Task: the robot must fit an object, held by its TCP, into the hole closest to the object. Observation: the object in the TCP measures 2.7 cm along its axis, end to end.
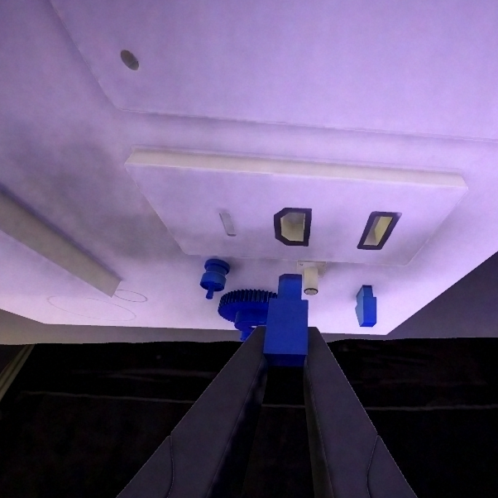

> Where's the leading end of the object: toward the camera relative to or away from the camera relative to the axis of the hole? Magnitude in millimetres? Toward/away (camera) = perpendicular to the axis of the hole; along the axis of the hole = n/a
Away, 2.0 mm
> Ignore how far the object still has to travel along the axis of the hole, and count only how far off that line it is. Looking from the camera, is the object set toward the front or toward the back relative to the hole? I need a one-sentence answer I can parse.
It is set toward the back.
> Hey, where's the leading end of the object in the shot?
(290, 284)
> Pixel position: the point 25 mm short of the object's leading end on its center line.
(285, 355)
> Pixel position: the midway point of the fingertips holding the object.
(291, 331)
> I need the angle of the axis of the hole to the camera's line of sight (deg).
48°
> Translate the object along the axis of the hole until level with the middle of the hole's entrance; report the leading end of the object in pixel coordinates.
(293, 231)
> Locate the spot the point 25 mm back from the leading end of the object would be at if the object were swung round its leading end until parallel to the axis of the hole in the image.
(285, 355)
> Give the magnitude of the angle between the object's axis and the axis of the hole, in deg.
0°
